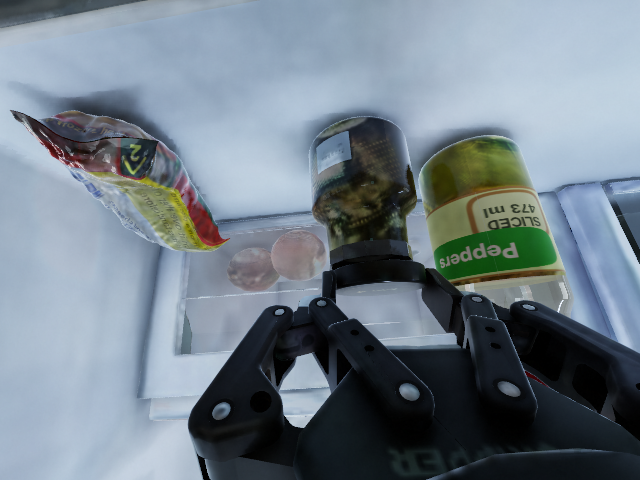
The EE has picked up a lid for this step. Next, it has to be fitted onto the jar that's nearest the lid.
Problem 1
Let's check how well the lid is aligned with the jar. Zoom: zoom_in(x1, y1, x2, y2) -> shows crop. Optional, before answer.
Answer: zoom_in(300, 190, 450, 340)
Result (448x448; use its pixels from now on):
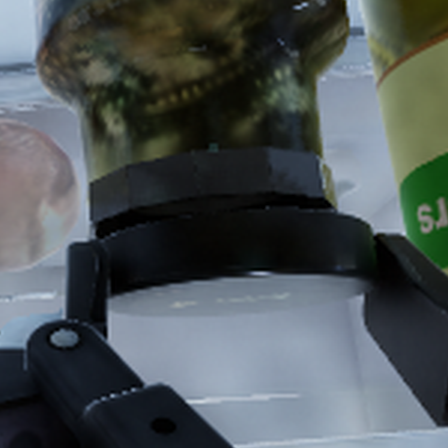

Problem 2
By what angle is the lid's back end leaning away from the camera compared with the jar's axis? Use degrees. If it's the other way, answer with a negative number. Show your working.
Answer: If it were straight, the lid would be seen about 80° from end-on
It's seen about 78° from end-on
Its back end leans 80 - 78 = 2° closer to the camera, so its leading end points farther from the camera
Final answer: -2

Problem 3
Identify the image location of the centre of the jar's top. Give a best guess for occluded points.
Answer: [209, 224]

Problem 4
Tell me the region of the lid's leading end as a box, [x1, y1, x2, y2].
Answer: [89, 207, 371, 269]

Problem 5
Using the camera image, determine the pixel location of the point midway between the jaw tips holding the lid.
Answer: [226, 274]

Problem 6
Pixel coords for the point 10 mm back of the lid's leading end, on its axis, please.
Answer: [231, 290]

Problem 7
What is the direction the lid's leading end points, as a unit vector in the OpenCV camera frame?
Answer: [-0.04, -0.94, 0.33]

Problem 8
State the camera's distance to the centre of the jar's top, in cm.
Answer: 16.9 cm

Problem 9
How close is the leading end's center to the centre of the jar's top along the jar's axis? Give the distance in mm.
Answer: 3.6 mm

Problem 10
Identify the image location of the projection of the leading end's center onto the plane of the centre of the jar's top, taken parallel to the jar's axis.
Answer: [224, 227]
